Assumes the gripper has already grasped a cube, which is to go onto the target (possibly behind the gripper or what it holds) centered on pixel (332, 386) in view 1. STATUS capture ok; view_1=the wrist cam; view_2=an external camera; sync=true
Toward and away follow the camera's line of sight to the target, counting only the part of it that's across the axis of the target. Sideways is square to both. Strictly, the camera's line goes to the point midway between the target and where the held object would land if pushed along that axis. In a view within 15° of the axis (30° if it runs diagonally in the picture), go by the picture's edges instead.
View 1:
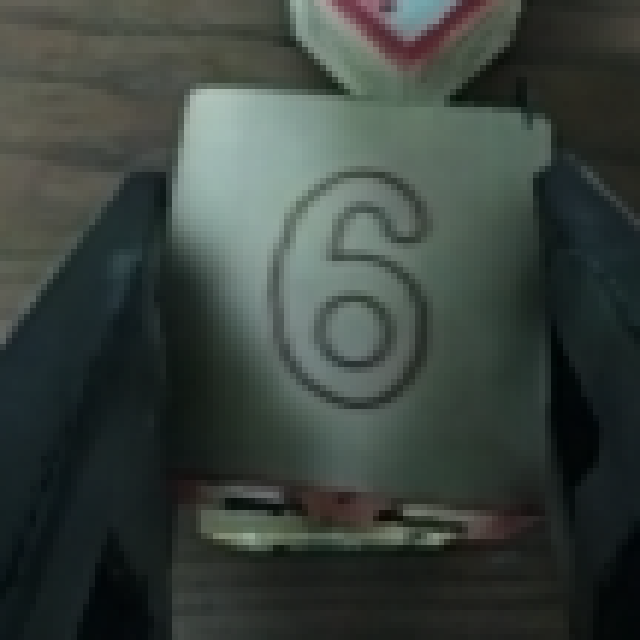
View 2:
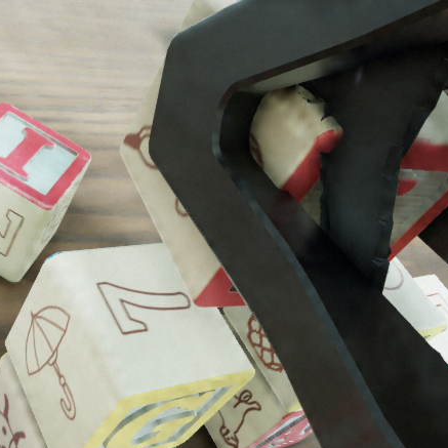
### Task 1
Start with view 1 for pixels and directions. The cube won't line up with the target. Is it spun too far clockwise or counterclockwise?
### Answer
It's spun 6° too far clockwise.
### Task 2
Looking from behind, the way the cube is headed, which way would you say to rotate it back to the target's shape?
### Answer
Counterclockwise.
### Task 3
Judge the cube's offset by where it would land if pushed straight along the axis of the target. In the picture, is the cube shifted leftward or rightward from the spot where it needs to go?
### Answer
It's shifted rightward.
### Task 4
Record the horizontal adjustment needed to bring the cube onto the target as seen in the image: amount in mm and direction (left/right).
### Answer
2.3 mm left
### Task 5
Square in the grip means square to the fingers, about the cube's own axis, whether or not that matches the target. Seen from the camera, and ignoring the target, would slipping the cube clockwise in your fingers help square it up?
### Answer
No
